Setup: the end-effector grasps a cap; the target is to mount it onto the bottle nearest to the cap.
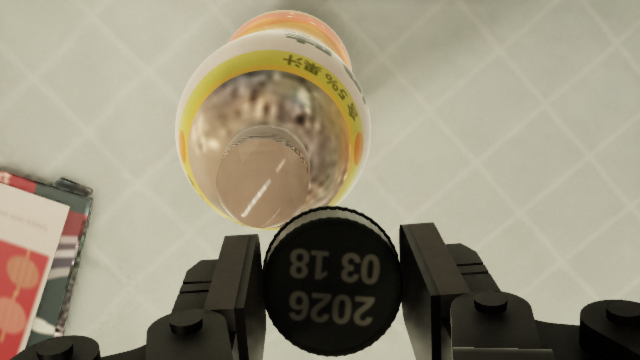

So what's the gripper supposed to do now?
Tilt the cap's tail end 13° to the far side, pivoting on its leading end. Shift the cap 18.0 mm left and 8.1 mm to the near side. Then guide it straight on.
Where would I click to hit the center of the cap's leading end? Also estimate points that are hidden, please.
[331, 273]
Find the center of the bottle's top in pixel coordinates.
[262, 184]
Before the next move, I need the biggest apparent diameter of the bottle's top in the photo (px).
93 px
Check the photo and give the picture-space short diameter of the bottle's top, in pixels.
88 px
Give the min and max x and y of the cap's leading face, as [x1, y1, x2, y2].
[262, 205, 399, 341]
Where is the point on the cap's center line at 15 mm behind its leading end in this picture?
[333, 286]
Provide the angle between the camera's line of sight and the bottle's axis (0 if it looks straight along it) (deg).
17°
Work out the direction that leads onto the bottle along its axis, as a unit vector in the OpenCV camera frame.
[-0.01, -0.28, 0.96]
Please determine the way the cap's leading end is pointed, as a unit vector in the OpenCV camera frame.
[-0.01, -0.05, 1.00]
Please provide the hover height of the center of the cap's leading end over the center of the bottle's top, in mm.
38.5 mm
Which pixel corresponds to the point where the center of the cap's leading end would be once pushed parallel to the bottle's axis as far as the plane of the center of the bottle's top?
[327, 217]
